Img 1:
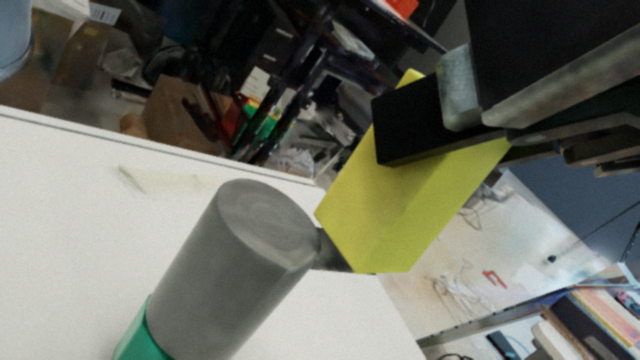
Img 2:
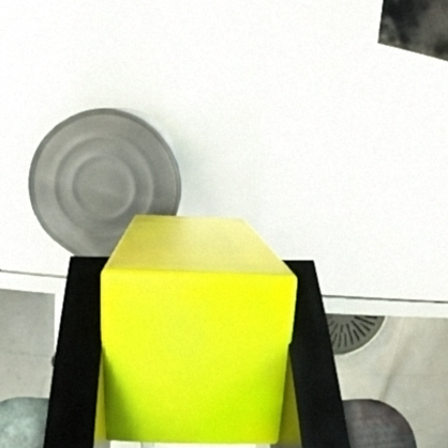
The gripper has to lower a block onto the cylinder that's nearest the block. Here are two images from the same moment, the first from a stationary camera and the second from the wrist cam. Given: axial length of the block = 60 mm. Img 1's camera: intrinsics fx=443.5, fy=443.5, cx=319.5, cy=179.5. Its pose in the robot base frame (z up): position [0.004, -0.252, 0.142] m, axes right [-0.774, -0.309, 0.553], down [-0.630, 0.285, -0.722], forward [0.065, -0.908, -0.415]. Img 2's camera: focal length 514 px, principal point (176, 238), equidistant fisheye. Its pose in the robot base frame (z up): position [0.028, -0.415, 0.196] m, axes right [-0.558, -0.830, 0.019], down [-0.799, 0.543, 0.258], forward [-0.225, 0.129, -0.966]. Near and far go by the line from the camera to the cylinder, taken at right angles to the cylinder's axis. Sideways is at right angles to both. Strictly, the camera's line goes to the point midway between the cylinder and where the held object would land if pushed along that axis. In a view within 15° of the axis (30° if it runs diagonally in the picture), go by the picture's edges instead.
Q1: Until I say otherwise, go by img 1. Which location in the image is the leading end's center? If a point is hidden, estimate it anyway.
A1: (360, 243)
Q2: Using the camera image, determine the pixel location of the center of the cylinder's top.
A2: (271, 221)
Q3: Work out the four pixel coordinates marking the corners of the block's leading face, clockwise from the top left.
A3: (311, 213), (363, 218), (408, 273), (355, 275)
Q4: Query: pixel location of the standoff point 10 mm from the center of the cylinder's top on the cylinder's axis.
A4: (285, 201)
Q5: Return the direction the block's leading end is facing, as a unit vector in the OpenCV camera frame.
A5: [-0.50, 0.78, 0.38]
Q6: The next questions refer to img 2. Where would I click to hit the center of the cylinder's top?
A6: (101, 189)
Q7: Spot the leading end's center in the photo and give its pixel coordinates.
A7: (188, 270)
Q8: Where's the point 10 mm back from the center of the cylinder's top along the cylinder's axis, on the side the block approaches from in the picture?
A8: (97, 196)
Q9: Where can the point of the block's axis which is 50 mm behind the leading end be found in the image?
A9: (193, 341)
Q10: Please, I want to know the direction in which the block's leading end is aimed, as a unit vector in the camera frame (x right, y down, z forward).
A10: [0.00, -0.18, 0.98]
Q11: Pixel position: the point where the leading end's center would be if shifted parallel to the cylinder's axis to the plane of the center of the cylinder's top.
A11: (186, 258)
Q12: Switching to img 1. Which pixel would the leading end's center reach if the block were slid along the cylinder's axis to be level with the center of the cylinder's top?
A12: (341, 263)
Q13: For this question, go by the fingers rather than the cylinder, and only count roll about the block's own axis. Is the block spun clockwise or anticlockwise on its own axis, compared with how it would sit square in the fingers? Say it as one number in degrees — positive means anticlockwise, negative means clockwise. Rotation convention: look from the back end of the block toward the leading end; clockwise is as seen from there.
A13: -1.2
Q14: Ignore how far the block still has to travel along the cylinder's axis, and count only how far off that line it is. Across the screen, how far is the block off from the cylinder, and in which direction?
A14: 29.7 mm to the right
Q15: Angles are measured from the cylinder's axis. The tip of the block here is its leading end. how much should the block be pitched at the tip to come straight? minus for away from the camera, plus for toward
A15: -1.6°
